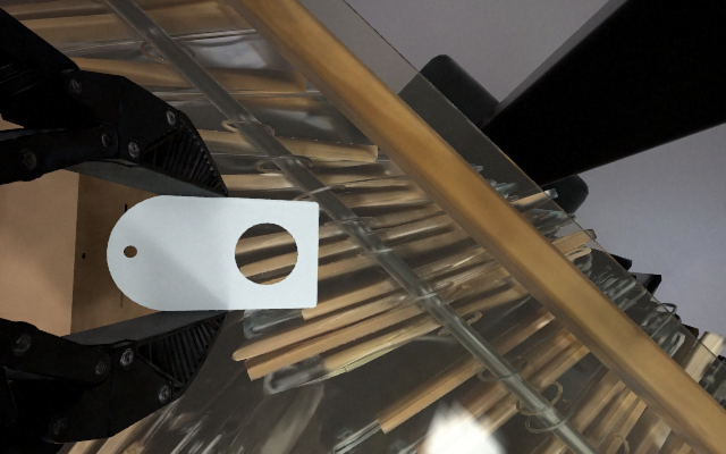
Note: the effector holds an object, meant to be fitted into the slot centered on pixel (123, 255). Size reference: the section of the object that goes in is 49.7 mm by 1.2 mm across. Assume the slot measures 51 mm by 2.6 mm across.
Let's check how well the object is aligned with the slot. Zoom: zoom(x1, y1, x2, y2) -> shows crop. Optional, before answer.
zoom(0, 40, 410, 450)
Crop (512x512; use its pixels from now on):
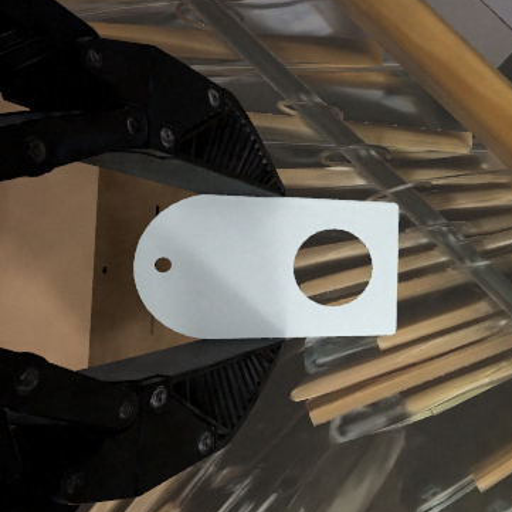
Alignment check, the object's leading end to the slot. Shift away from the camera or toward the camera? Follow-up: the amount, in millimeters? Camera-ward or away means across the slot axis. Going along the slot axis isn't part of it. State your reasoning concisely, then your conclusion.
Leading end at [134, 264], slot at [154, 269]
Gap along the axis ≈ 8.7 mm
Pushed straight in, it lands at [106, 264]
Its miss has a component of 48.1 px toward the camera
Scale that way ≈ 1.47 px/mm
Offset = 48.1 / 1.47 = 32.7 mm
Answer: away, 32.7 mm
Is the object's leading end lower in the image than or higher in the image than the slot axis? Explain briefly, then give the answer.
Leading end at [134, 264], slot at [154, 269]
Gap along the axis ≈ 8.7 mm
Pushed straight in, it lands at [106, 264]
Its miss has a component of 5.2 px up in the image
Scale that way ≈ 2.78 px/mm
Offset = 5.2 / 2.78 = 1.9 mm
Answer: higher
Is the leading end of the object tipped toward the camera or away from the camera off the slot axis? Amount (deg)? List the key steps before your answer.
If it were straight, the object would be seen about 63° from end-on
It's seen about 76° from end-on
Its back end leans 76 - 63 = 13° away from the camera, so its leading end points toward the camera
Answer: toward, 13°
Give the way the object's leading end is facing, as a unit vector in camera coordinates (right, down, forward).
[-0.96, -0.03, -0.29]
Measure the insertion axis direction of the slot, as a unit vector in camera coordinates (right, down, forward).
[-1.00, -0.01, -0.07]
